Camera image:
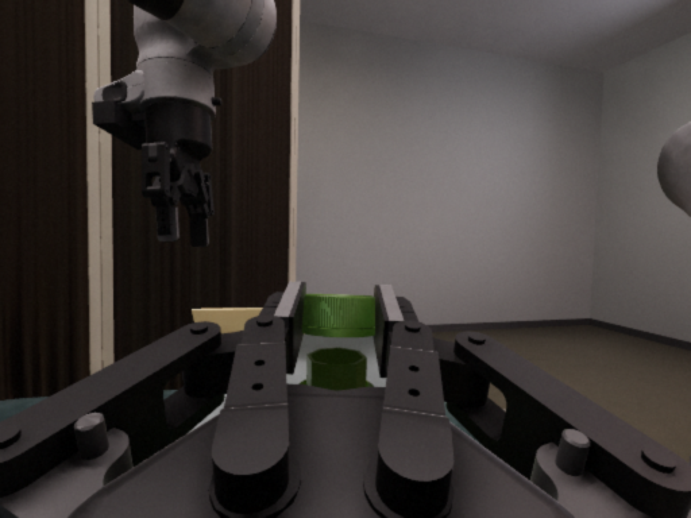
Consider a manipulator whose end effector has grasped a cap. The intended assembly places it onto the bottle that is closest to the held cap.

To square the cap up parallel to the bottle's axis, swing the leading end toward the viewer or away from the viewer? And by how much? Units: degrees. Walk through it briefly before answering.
If it were straight, the cap would be seen about 76° from end-on
It's seen about 84° from end-on
Its top leans 84 - 76 = 8° away from the viewer, so its leading end points toward the viewer
Answer: Away, 8 deg
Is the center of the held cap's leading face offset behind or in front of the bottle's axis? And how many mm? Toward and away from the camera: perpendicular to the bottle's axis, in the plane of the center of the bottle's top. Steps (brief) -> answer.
Leading end at x=338, y=333, bottle at x=336, y=356
Gap along the axis ≈ 9.6 mm
Pushed straight on, it lands at x=338, y=356
Its miss has a component of 0.1 px toward the viewer
Scale that way ≈ 0.76 px/mm
Offset = 0.1 / 0.76 = 0.1 mm
Answer: In front, 0.1 mm
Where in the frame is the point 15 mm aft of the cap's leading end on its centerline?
x=339, y=296
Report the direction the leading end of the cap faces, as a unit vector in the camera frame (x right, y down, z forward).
[-0.03, 1.00, -0.09]
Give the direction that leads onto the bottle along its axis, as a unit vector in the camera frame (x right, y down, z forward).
[-0.02, 1.00, 0.05]
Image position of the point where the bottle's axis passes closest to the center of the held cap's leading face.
x=337, y=333
